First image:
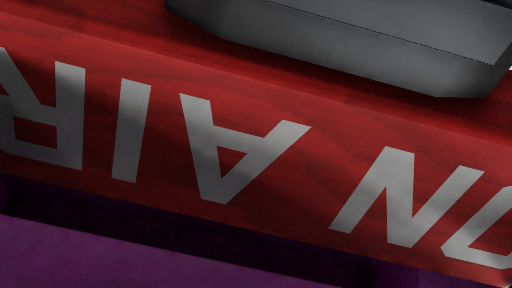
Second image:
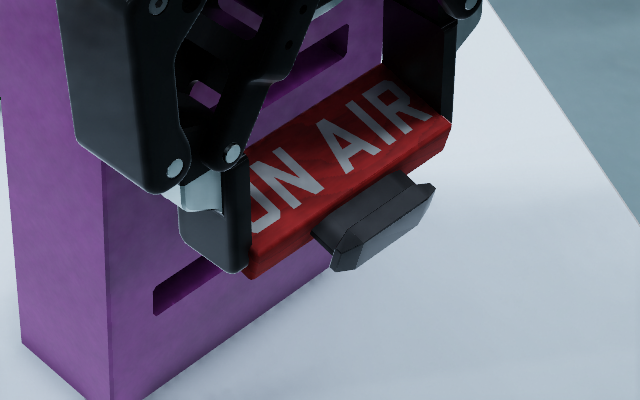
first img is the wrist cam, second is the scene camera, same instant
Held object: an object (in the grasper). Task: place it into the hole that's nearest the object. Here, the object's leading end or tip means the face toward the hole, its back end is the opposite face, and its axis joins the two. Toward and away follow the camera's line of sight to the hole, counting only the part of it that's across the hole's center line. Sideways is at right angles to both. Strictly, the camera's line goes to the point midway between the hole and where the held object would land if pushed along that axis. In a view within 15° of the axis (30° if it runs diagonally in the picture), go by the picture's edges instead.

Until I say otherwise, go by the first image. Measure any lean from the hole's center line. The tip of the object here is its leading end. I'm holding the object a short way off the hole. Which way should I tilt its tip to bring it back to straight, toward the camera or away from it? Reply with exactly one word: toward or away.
away
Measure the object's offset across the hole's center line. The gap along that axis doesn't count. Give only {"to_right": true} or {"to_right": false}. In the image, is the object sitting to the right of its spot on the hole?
{"to_right": true}
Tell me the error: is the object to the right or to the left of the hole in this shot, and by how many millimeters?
To the right, 5.4 millimeters
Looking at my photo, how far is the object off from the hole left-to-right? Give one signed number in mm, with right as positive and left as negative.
+5.4 mm
